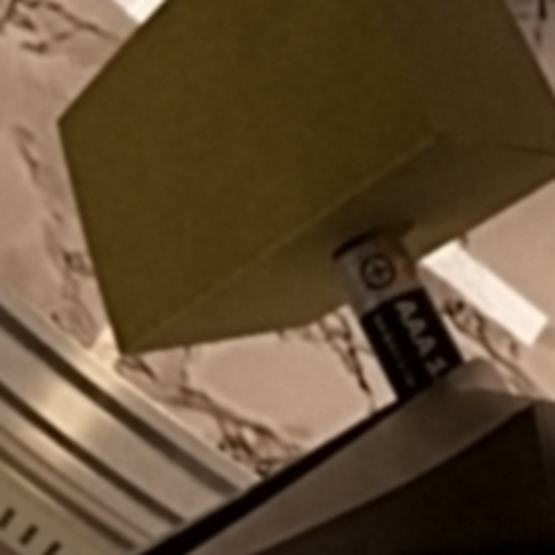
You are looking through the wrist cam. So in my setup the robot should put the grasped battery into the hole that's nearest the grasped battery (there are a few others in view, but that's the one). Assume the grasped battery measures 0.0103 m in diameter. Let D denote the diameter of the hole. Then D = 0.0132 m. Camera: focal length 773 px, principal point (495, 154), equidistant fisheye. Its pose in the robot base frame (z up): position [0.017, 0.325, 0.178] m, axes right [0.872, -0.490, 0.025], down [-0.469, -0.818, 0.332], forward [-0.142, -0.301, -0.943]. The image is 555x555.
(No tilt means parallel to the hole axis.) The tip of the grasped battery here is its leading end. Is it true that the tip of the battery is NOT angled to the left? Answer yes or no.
no
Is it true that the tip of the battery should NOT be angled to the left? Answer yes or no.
yes
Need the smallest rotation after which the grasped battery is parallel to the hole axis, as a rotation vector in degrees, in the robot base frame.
[2, -2, -4]
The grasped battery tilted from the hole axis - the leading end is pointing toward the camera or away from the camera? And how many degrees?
away, 3 degrees
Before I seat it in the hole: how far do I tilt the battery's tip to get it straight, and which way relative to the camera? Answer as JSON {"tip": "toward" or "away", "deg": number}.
{"tip": "toward", "deg": 3}
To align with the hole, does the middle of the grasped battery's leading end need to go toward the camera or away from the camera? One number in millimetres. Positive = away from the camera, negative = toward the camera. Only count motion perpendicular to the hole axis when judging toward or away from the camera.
9.2
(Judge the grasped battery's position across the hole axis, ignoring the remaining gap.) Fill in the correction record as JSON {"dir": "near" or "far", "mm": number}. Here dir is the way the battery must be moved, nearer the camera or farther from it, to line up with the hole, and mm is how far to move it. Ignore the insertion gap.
{"dir": "far", "mm": 9.2}
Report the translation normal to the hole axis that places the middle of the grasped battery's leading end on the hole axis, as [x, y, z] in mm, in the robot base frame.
[-1.6, -5.2, -7.7]
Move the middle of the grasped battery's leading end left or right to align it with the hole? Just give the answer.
right
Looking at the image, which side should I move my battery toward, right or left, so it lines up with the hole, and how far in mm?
Right, 1.7 mm
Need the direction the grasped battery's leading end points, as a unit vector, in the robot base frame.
[-0.08, 0.81, -0.58]
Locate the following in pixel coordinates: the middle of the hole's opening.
(373, 241)
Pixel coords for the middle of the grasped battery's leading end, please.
(362, 246)
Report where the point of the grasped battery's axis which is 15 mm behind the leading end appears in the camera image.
(413, 345)
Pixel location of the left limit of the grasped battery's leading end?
(328, 263)
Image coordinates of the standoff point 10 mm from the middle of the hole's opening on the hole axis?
(400, 303)
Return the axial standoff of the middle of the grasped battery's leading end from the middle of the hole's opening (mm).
2.4 mm
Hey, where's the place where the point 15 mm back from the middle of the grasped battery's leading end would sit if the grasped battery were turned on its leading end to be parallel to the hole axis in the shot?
(407, 349)
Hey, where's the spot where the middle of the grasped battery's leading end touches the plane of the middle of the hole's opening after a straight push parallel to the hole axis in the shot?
(356, 230)
